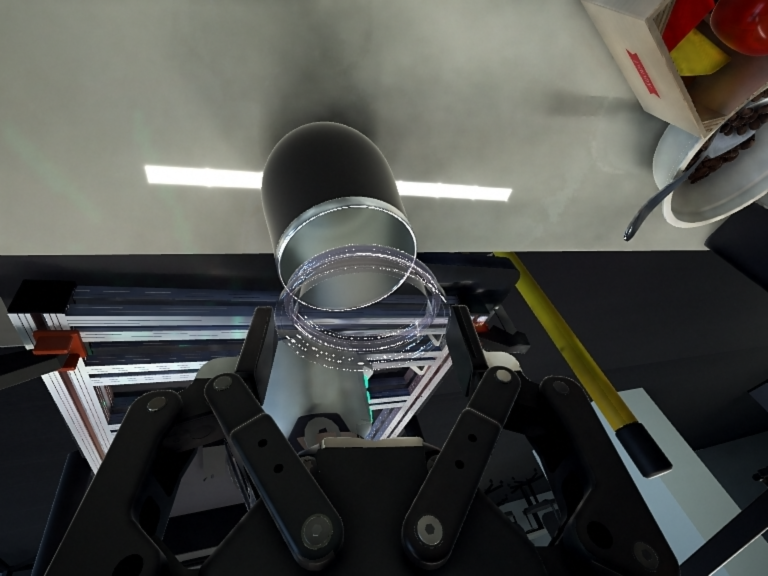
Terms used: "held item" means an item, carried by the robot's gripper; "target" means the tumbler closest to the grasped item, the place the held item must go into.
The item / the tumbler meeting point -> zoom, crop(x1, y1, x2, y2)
crop(200, 90, 490, 380)
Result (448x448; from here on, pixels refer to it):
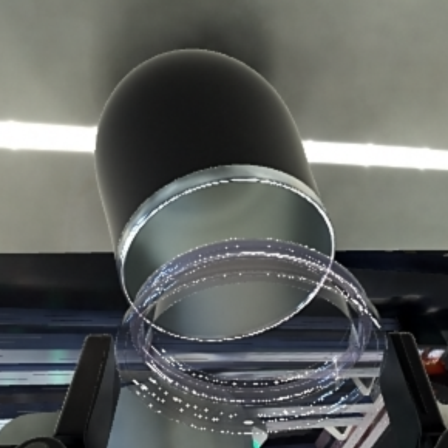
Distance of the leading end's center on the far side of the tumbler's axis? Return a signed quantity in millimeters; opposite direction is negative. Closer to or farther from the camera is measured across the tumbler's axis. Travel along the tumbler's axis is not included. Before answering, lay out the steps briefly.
Leading end at [252, 321], tumbler at [232, 270]
Gap along the axis ≈ 33.6 mm
Pushed straight in, it lands at [231, 251]
Its miss has a component of 18.1 px toward the camera
Scale that way ≈ 2.07 px/mm
Offset = 18.1 / 2.07 = 8.7 mm
So: -8.7
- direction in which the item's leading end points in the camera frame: [-0.05, -0.74, 0.67]
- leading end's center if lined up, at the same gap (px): [252, 340]
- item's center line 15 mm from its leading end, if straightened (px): [263, 359]
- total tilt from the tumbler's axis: 12 deg
